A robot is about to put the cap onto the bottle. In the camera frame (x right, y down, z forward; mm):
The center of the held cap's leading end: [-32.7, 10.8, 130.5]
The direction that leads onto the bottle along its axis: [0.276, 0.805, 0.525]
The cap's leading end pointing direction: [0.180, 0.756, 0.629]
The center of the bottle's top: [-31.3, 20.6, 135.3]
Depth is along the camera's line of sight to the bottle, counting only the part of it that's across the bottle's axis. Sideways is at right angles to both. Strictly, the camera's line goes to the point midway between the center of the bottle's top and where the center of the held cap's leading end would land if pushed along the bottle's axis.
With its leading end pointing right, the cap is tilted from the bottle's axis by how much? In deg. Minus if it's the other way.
-1.8
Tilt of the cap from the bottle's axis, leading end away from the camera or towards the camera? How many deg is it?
8.4 degrees away
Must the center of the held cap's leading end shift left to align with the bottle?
Yes
